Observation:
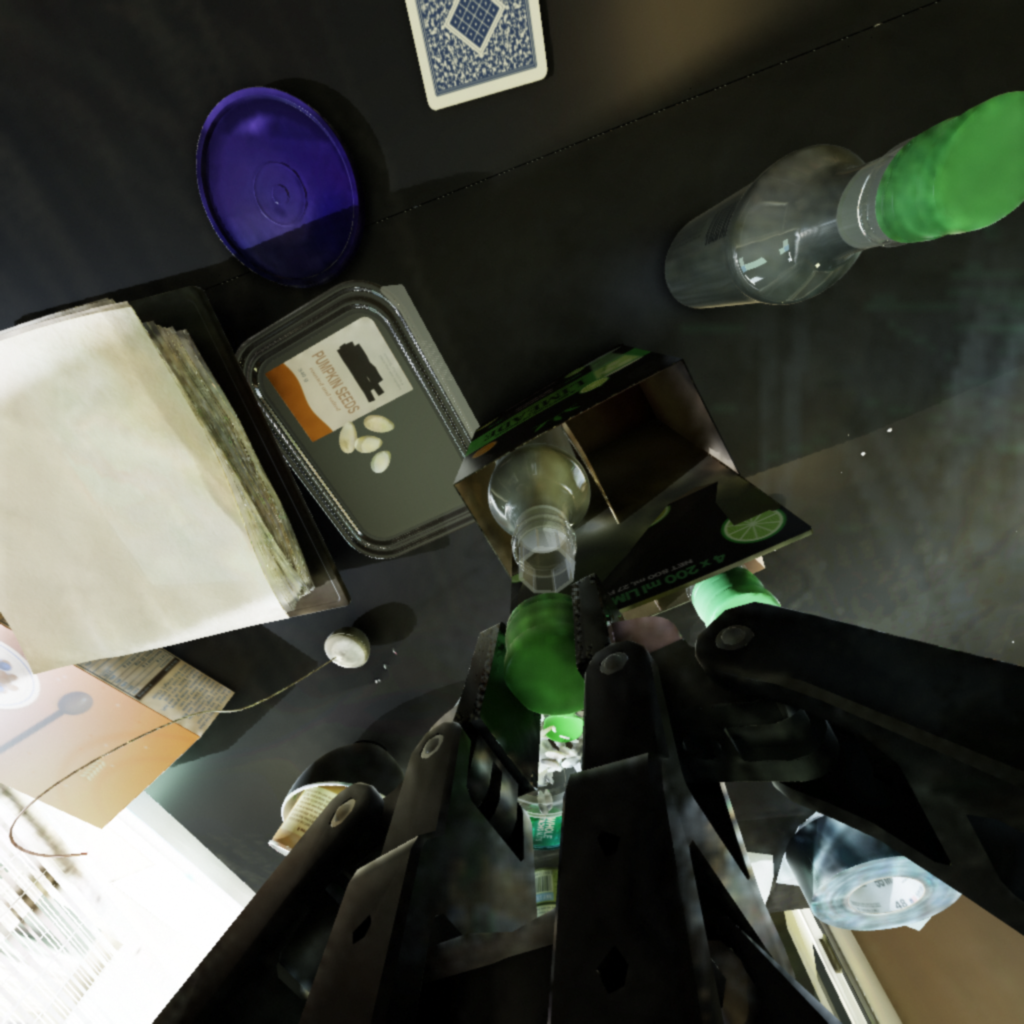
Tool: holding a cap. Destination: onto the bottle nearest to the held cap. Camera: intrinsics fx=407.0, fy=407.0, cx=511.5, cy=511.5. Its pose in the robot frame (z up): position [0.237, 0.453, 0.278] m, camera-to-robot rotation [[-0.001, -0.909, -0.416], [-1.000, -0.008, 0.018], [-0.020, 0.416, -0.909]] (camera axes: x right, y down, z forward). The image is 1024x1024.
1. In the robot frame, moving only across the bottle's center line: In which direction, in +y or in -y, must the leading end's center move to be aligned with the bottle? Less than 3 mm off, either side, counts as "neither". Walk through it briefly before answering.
Move right ≈ 0.4 mm, along [0.12, -0.99, 0.00]
Move away from the camera ≈ 0.1 mm, along [-0.99, -0.12, 0.00]
y: 0.4 × -0.99 + 0.1 × -0.12 = -0.4 mm
=> neither
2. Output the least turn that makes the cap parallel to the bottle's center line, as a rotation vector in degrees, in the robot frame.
[0, -2, 0]
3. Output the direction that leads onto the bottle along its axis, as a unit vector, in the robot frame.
[0.00, 0.00, -1.00]
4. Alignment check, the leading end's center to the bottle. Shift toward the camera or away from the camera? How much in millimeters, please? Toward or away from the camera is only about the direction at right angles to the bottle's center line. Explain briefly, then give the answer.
Leading end at (551, 630), bottle at (546, 570)
Gap along the axis ≈ 30.2 mm
Pushed straight on, it lands at (545, 570)
Its miss has a component of 0.2 px toward the camera
Scale that way ≈ 2.48 px/mm
Offset = 0.2 / 2.48 = 0.1 mm
=> away, 0.1 mm
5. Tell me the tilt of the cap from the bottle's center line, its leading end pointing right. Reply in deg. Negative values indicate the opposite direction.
0
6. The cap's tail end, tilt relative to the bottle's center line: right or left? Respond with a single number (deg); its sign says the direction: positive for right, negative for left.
0
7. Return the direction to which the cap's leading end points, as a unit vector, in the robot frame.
[-0.04, 0.00, -1.00]
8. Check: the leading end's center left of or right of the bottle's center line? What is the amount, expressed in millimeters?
left, 0.4 mm
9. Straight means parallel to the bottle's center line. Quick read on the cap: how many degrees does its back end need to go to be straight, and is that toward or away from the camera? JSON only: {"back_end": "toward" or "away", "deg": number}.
{"back_end": "away", "deg": 2}
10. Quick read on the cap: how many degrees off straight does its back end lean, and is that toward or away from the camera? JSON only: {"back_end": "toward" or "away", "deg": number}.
{"back_end": "toward", "deg": 2}
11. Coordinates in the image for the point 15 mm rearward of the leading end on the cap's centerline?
(556, 671)
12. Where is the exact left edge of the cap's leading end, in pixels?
(506, 634)
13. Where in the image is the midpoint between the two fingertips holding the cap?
(556, 629)
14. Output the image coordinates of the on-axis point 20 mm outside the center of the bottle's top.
(550, 607)
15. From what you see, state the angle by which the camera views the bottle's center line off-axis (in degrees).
33°
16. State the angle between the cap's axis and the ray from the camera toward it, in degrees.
39°
